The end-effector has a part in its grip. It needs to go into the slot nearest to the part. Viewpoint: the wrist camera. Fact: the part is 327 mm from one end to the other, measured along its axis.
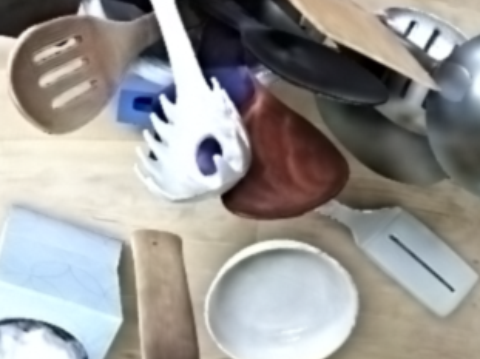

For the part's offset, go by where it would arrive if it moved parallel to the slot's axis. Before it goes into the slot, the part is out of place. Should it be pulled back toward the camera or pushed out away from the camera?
Pulled back

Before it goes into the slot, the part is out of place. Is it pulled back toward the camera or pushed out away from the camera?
Pushed out

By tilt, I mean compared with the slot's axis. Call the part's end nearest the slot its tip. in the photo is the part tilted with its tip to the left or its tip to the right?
left

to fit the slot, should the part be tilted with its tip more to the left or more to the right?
right

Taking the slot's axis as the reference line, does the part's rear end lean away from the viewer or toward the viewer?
Toward

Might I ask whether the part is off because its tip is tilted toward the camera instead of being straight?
No
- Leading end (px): (155, 236)
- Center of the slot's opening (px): (153, 105)
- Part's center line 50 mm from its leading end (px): (160, 271)

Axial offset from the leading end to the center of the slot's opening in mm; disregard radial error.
Hard to tell from this far: probably 174 to 235 mm. A closer look would help.
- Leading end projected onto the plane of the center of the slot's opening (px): (148, 108)
